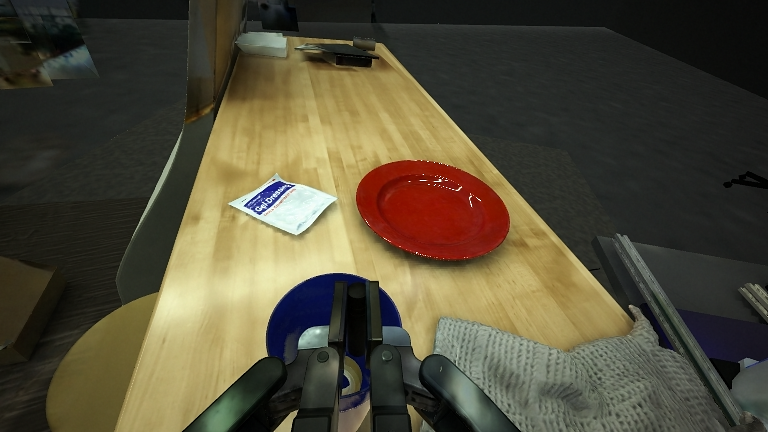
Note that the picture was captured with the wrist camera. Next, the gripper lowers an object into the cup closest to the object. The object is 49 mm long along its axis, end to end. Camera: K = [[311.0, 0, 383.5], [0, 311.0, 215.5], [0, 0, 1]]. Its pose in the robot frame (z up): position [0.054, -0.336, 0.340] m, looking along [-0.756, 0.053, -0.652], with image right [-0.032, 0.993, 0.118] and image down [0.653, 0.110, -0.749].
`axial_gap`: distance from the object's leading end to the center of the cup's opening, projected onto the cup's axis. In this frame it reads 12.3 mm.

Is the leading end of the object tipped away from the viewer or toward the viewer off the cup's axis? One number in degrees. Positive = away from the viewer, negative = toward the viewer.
-8
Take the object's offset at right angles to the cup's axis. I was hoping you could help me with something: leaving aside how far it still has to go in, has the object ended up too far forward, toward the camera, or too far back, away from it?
forward
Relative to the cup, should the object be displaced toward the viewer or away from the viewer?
Away from the viewer
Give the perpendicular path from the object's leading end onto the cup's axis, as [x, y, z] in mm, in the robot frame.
[-19.1, -14.9, 0.0]
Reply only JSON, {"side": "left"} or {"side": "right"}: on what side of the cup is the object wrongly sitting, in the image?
{"side": "right"}
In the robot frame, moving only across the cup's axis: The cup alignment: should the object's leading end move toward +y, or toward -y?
-y
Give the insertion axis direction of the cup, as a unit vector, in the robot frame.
[0.00, 0.00, -1.00]
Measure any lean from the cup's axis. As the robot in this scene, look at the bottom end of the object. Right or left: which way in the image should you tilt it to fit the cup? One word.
left
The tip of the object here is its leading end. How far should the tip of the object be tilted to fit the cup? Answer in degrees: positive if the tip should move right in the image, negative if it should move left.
-4°
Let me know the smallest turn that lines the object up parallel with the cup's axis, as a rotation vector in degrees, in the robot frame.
[-4, 7, 0]
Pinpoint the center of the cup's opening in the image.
(336, 325)
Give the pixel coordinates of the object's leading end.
(357, 347)
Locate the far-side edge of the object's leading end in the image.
(358, 338)
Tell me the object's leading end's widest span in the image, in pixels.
21 px
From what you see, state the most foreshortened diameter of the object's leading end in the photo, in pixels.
18 px
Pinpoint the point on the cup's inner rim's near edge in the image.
(329, 396)
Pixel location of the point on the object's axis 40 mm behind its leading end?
(357, 300)
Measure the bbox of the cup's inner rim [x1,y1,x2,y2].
[268, 274, 400, 396]
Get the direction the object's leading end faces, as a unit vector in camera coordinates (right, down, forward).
[-0.05, 0.83, 0.55]
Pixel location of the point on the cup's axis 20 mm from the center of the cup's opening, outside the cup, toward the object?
(337, 308)
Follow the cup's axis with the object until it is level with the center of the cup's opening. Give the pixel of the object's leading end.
(356, 357)
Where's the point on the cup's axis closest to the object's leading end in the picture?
(337, 315)
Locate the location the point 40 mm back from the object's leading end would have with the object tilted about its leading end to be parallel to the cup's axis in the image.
(362, 309)
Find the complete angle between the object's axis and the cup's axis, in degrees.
8 degrees
